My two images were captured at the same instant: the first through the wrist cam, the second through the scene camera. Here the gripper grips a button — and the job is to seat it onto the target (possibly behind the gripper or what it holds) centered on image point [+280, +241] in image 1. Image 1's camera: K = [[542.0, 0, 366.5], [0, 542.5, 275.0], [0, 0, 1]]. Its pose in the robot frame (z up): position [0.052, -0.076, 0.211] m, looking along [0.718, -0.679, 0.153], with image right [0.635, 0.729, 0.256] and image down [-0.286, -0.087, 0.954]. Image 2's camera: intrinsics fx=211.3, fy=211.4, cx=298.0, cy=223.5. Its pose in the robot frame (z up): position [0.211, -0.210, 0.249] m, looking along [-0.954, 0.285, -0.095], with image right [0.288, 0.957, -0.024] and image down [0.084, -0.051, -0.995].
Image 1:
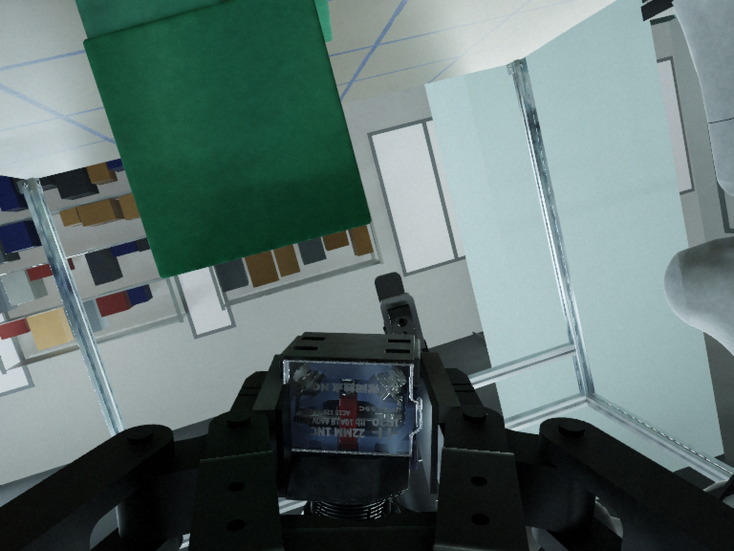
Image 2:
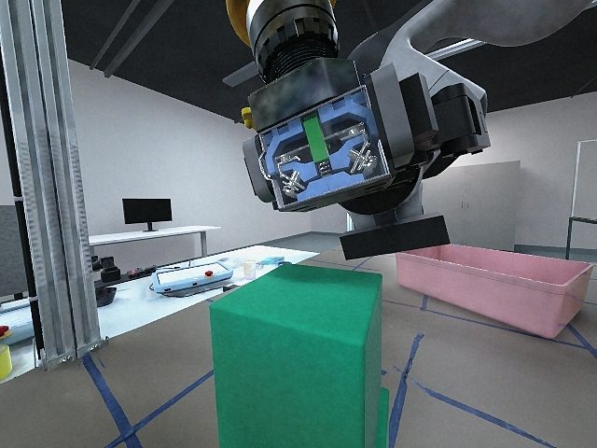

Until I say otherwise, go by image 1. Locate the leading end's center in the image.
(353, 344)

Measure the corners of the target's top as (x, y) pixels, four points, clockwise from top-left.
(158, 280), (216, 254), (367, 213), (373, 222)

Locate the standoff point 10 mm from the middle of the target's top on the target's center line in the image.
(291, 278)

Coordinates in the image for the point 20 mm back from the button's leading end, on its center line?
(353, 416)

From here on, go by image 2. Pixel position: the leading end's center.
(337, 199)

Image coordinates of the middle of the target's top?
(308, 286)

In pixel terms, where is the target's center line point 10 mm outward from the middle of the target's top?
(307, 259)

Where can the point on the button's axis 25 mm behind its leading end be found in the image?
(318, 127)

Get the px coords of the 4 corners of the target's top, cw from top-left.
(206, 303), (284, 262), (383, 273), (365, 344)

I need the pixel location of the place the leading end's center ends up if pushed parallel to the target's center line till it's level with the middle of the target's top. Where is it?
(338, 290)

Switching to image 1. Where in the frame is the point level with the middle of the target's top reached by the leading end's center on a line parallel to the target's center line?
(322, 230)

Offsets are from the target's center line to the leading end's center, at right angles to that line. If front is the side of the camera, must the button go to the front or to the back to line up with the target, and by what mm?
To the back, 2.0 mm.

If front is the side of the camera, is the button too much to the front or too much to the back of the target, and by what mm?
Too much to the front, 2.0 mm.

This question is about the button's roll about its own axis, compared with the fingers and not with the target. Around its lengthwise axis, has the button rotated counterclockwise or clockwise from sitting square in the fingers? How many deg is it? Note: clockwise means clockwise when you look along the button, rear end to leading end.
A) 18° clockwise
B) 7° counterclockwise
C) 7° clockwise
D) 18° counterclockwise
B

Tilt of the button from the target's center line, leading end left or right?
right

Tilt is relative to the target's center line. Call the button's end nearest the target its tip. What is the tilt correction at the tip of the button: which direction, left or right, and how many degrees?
Left, 15°

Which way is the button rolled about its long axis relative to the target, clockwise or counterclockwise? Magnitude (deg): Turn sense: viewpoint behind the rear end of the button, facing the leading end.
7° counterclockwise

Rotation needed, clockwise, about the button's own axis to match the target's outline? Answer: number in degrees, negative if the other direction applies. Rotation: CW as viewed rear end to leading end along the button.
+7

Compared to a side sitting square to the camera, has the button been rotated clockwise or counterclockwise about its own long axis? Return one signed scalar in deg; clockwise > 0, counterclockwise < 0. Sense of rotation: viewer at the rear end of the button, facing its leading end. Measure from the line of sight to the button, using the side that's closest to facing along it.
-7

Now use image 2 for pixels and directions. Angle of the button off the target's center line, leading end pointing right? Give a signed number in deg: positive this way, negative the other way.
+14

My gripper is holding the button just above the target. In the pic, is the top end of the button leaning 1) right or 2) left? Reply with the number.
2
